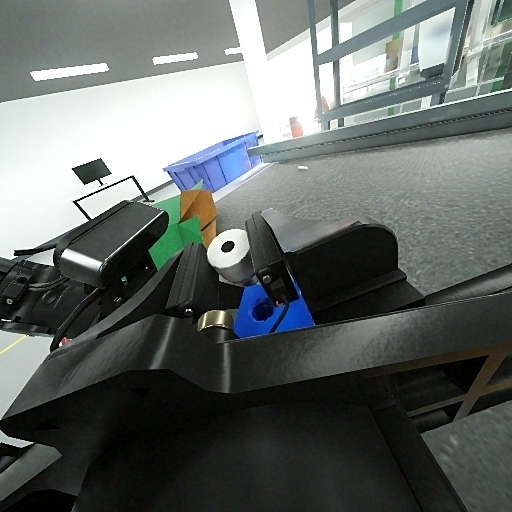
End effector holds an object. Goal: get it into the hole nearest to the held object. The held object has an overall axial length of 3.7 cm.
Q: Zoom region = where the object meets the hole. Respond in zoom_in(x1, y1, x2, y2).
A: zoom_in(180, 190, 340, 350)
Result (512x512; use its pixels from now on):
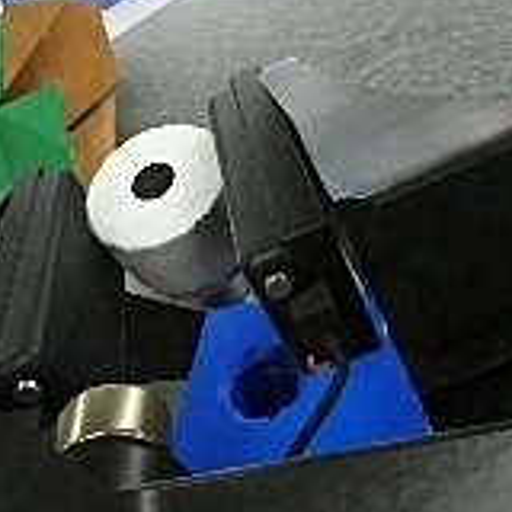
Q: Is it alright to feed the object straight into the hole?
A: Not yet. Swing the object's top 7° to the right and 16° away from the viewer, pivoting on its leading end. Shift the object 2 mm to the left and 2 mm away from the viewer. Then slide it straight in.
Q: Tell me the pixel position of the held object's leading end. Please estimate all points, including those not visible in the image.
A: (227, 285)
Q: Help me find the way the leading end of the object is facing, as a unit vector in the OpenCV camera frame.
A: [0.32, 0.56, 0.77]
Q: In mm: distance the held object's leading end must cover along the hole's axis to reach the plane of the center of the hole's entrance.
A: 33 mm
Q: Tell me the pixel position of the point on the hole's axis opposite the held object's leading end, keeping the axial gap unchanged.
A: (216, 284)
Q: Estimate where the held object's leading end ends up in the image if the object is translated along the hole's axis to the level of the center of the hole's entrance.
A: (270, 382)
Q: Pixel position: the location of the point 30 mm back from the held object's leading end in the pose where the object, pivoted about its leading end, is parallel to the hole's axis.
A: (176, 169)
